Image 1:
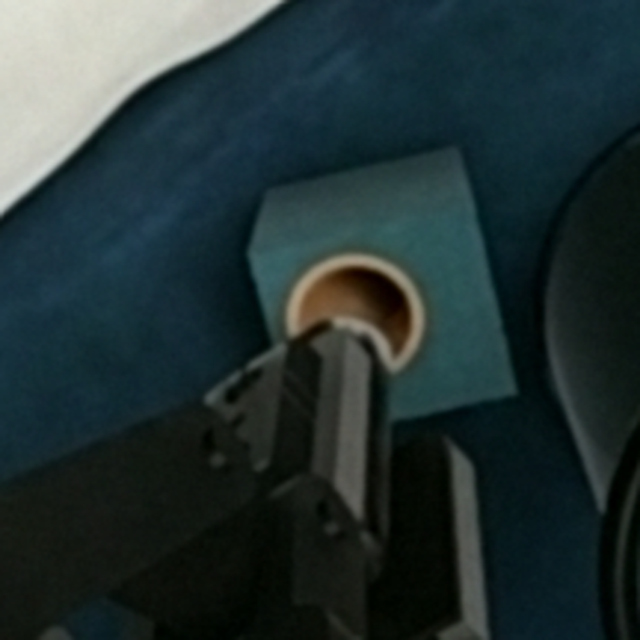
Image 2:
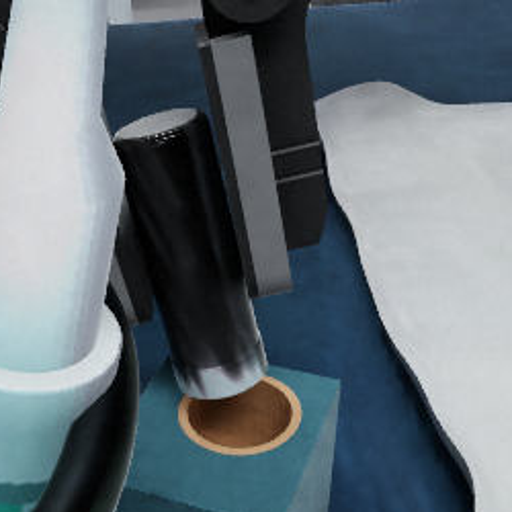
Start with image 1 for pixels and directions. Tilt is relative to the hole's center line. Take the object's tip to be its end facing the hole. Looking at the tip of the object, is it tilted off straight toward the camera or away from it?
Toward

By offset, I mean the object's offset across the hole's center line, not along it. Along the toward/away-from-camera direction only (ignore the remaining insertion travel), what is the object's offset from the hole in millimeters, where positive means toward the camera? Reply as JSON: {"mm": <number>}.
{"mm": -4.9}

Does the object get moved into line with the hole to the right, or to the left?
right

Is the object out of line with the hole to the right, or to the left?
left
